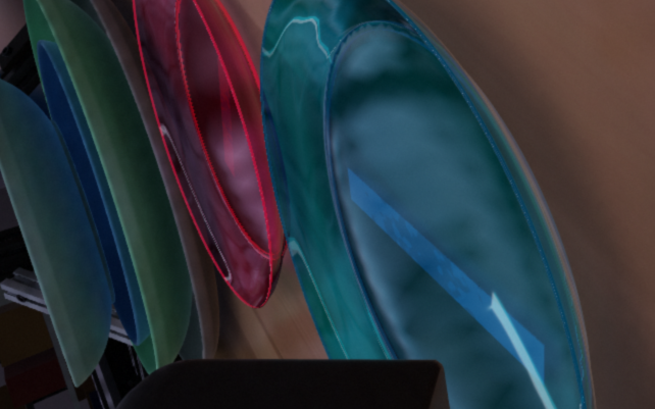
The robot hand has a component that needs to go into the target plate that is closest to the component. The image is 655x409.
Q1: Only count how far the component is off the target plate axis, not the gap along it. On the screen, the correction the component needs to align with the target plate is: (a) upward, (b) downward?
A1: (a) upward

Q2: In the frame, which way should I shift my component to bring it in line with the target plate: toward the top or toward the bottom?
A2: top
